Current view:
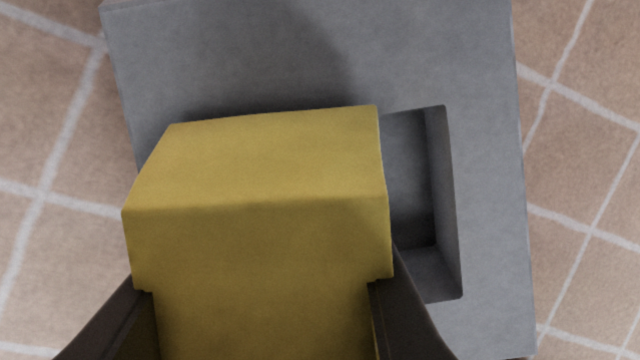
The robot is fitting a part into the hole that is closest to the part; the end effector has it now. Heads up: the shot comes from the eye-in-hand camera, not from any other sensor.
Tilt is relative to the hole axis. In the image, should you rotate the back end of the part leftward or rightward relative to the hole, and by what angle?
Rightward, 5°

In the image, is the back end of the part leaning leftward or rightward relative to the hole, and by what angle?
Leftward, 5°

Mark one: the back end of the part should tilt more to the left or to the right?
right

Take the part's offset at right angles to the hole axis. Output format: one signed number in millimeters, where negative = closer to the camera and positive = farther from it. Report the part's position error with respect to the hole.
-8.6

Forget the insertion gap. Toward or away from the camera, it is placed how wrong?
Too much toward the camera

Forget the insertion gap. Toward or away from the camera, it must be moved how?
Away from the camera

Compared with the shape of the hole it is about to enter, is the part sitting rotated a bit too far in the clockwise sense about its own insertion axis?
Yes

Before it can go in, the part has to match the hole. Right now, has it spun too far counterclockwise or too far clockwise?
clockwise

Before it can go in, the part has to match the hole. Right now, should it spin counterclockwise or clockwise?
counterclockwise

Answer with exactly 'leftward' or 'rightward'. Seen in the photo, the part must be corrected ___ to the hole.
rightward

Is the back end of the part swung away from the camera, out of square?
No

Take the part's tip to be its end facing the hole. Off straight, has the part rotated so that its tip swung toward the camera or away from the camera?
Away from the camera

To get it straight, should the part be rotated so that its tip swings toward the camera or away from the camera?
Toward the camera
